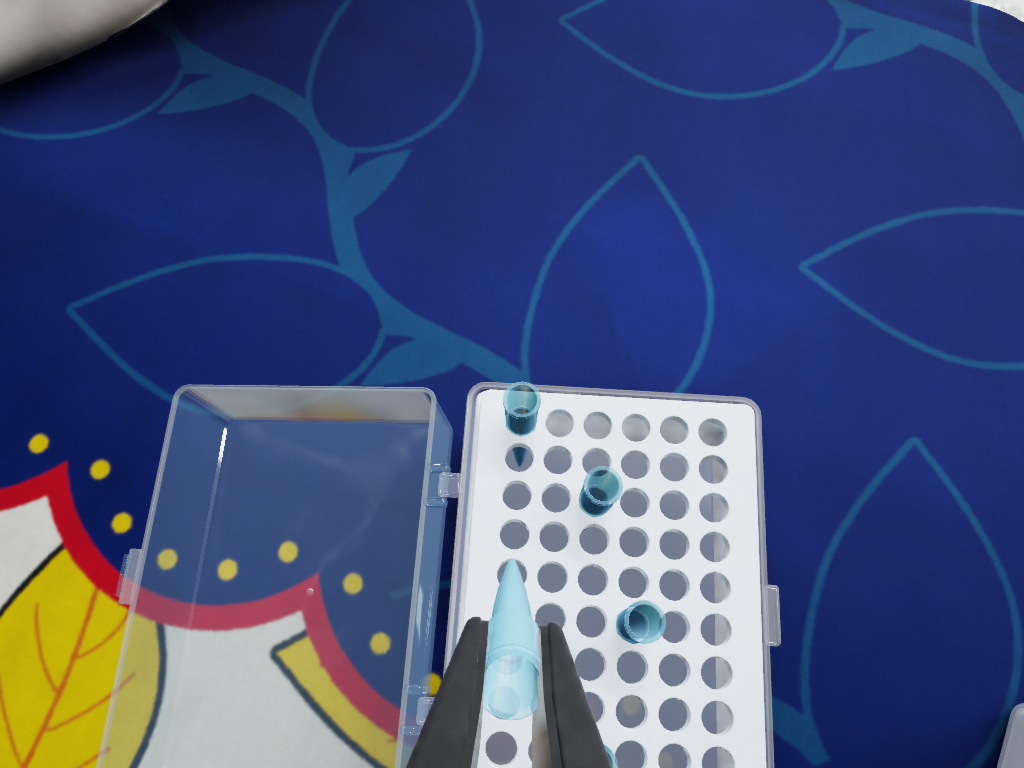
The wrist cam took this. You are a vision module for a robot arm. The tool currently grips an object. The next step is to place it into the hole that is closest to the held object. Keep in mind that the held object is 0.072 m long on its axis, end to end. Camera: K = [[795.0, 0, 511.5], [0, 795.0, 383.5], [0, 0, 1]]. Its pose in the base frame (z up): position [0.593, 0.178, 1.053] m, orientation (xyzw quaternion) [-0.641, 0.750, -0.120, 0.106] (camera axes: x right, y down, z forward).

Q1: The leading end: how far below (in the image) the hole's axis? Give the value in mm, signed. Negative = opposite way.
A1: 0.0
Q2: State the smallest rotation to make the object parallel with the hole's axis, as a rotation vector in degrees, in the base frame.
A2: [3, 19, 0]
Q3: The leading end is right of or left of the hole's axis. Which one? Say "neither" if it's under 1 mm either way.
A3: neither
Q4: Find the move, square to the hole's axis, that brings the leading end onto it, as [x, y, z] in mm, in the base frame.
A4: [0.0, 0.2, 0.0]
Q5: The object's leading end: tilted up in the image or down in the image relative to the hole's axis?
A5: Up
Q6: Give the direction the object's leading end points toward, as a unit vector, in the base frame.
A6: [0.32, -0.05, -0.95]
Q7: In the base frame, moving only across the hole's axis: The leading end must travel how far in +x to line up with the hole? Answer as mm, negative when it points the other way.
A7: 0.0
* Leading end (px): [511, 561]
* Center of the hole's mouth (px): [511, 574]
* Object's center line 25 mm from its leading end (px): [511, 591]
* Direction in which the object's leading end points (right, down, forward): [0.00, 0.00, 1.00]
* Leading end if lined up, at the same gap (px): [510, 561]
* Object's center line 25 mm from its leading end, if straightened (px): [511, 547]
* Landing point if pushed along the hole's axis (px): [512, 574]
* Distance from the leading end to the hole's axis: 0.2 mm
